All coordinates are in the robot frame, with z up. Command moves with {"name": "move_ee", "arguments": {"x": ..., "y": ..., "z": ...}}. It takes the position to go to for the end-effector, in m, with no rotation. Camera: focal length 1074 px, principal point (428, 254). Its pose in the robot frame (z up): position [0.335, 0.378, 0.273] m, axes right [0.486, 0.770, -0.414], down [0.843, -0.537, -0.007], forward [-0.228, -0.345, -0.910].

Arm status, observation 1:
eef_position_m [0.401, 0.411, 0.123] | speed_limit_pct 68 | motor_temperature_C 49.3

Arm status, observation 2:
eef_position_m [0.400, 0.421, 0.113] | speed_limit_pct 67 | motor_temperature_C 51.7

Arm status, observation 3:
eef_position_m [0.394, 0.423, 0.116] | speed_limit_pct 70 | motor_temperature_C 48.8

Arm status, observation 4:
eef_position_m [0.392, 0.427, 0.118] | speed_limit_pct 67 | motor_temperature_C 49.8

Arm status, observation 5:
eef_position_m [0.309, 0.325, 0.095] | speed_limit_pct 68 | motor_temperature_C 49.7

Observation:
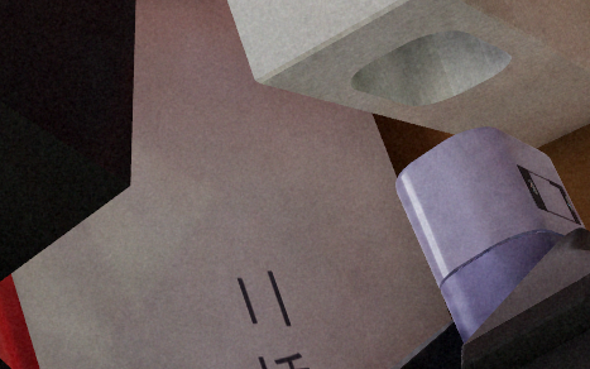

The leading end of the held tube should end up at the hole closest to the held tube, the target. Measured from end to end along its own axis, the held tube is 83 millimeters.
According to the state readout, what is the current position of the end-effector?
[0.309, 0.325, 0.095]
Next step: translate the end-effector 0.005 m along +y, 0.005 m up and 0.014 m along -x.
{"name": "move_ee", "arguments": {"x": 0.295, "y": 0.330, "z": 0.100}}
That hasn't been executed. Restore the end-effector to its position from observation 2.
{"name": "move_ee", "arguments": {"x": 0.400, "y": 0.421, "z": 0.113}}
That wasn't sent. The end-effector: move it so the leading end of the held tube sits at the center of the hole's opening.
{"name": "move_ee", "arguments": {"x": 0.290, "y": 0.328, "z": 0.095}}
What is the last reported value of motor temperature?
49.7 C
